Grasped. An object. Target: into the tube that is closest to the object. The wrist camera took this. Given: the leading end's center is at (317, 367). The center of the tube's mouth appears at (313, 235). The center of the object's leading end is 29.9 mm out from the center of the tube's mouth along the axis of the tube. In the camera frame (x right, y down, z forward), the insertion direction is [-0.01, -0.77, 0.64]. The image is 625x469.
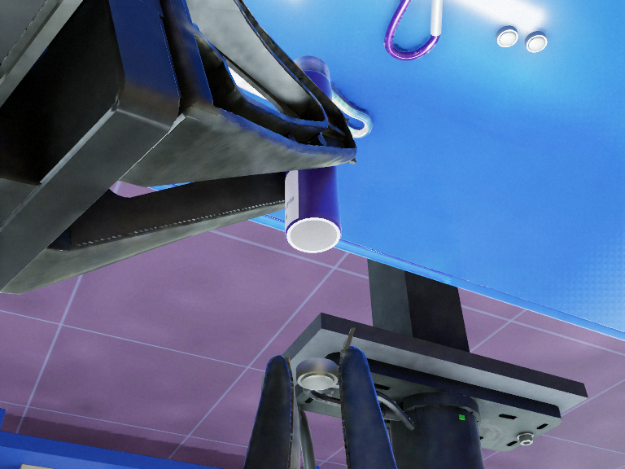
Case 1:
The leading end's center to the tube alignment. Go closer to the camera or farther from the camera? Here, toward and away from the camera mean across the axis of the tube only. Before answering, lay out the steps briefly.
Leading end at (317, 367), tube at (313, 235)
Gap along the axis ≈ 29.9 mm
Pushed straight in, it lands at (314, 253)
Its miss has a component of 18.2 px farther from the camera
Scale that way ≈ 2.74 px/mm
Offset = 18.2 / 2.74 = 6.6 mm
So: Closer
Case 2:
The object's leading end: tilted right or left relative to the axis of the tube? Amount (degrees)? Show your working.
Leading end at (317, 367)
10 mm back along its center line: (318, 413)
If it were straight, that would be at (318, 413)
The difference has a component of 0.1 px right
At about 5.09 px/mm, that's 0.1 / 5.09 = 0.0 mm
Its rear end leans asin(0.0 / 10) = 0° that way
So: 0°
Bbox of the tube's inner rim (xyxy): [290, 219, 337, 250]
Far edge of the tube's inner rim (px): (313, 250)
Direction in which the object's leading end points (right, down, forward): [-0.02, -0.77, 0.64]
